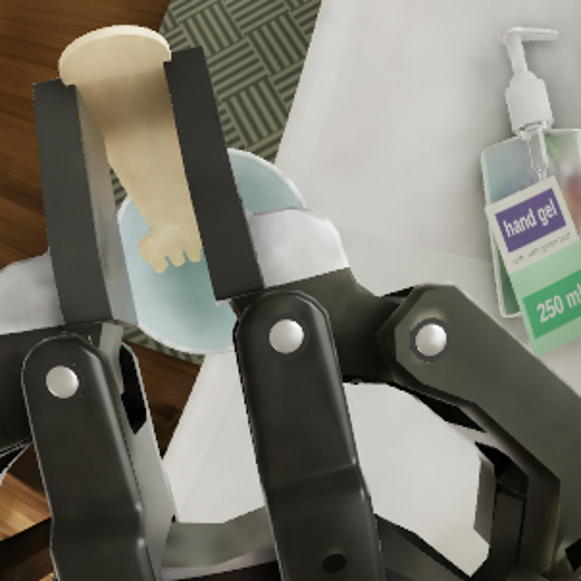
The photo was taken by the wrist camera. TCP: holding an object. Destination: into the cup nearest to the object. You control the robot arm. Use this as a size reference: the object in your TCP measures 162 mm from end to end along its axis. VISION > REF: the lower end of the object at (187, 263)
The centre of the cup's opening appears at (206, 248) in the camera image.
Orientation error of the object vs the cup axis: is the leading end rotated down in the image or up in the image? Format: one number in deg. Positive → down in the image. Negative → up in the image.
10

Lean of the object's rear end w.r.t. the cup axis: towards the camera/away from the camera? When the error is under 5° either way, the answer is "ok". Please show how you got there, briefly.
Leading end at (187, 263)
50 mm back along its center line: (177, 233)
If it were straight, that would be at (143, 248)
The difference has a component of 23.3 px towards the camera
At about 2.94 px/mm, that's 23.3 / 2.94 = 7.9 mm
Its rear end leans asin(7.9 / 50) = 9° that way, so its leading end points away from the camera
=> towards

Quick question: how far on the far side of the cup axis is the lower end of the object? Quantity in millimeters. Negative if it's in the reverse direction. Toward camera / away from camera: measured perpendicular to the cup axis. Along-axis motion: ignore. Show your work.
Leading end at (187, 263), cup at (206, 248)
Gap along the axis ≈ 4.6 mm
Pushed straight in, it lands at (191, 264)
Its miss has a component of 8.1 px away from the camera
Scale that way ≈ 2.34 px/mm
Offset = 8.1 / 2.34 = 3.5 mm
=> 3.5
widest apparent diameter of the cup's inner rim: 201 px
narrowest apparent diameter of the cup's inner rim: 193 px
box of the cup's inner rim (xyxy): [112, 151, 309, 349]
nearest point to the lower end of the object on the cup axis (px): (203, 247)
